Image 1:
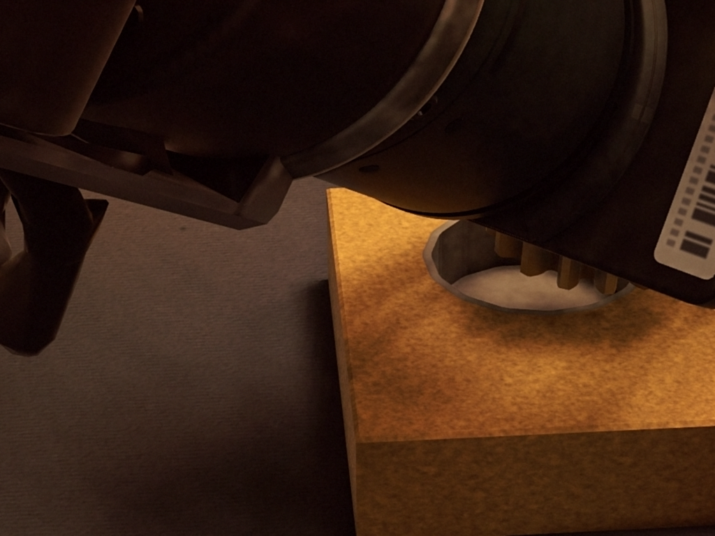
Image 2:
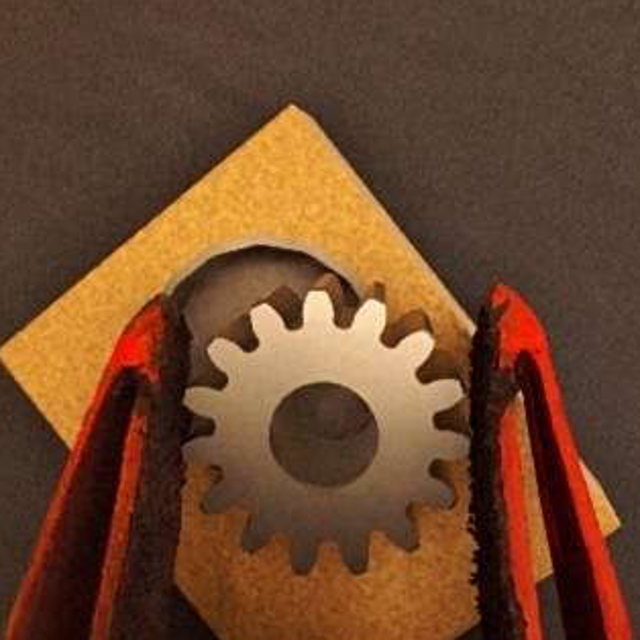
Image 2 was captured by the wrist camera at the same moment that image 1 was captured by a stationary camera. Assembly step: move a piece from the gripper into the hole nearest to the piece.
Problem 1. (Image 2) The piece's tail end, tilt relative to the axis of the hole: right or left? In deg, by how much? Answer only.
right, 3.8 degrees
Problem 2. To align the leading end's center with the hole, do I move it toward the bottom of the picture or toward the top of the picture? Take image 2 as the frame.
up
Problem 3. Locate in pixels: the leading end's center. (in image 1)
(590, 237)
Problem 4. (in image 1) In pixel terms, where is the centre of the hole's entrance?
(535, 255)
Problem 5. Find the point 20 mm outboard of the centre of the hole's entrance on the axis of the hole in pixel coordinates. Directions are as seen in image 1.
(538, 171)
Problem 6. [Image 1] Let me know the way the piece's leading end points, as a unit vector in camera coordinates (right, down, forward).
[-0.05, 0.84, 0.54]
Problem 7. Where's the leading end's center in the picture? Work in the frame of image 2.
(335, 396)
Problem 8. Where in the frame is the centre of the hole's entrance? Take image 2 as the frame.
(264, 361)
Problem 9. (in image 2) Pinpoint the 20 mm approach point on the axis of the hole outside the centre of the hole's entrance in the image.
(238, 384)
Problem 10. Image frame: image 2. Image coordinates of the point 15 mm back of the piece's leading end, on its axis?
(328, 418)
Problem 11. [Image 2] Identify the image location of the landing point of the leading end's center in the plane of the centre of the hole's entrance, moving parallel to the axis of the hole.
(342, 382)
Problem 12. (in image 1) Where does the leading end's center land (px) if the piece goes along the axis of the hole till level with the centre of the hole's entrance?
(588, 283)
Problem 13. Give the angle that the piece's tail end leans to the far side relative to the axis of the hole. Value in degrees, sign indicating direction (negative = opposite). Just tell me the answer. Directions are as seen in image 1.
-1.6
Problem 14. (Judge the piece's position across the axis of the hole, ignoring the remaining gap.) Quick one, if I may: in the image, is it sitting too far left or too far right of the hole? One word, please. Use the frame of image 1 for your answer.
right
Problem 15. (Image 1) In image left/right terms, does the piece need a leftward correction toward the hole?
Yes
